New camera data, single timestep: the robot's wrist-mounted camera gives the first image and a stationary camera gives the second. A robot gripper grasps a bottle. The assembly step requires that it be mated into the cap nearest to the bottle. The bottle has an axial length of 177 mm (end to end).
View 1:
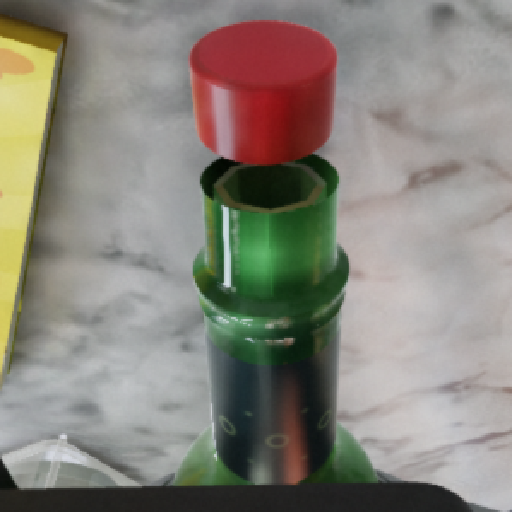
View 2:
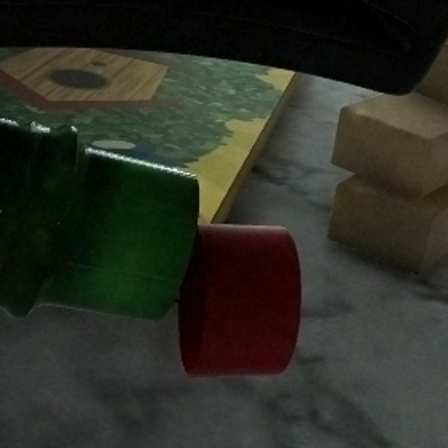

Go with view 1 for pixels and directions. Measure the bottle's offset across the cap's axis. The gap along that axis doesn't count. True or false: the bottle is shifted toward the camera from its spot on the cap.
True
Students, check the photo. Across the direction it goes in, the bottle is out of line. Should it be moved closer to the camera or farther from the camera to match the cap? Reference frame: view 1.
Farther
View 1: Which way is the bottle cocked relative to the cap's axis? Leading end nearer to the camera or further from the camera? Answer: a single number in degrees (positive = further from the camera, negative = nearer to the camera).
12
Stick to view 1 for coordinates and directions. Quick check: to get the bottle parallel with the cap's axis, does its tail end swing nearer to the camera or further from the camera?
further
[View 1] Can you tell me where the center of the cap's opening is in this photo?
(264, 122)
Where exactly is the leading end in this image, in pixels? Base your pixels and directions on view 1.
(269, 176)
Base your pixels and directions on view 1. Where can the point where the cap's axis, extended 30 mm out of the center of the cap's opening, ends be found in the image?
(267, 243)
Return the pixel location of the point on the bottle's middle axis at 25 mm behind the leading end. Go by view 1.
(272, 298)
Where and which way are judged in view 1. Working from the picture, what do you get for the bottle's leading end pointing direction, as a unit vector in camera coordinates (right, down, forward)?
[-0.01, -0.91, -0.42]
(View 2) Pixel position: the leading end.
(171, 246)
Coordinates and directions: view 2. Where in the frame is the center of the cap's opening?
(191, 300)
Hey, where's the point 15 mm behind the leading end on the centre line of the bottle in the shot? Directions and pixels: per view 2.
(62, 224)
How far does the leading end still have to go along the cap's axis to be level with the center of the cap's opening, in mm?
4 mm
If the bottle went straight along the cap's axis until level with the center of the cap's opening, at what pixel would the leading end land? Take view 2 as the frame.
(200, 246)
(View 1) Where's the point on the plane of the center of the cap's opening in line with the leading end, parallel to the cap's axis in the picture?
(269, 156)
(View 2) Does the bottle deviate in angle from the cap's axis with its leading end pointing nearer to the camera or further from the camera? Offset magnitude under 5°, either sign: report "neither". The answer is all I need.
further
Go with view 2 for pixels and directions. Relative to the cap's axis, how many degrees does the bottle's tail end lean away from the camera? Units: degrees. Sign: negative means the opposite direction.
-6
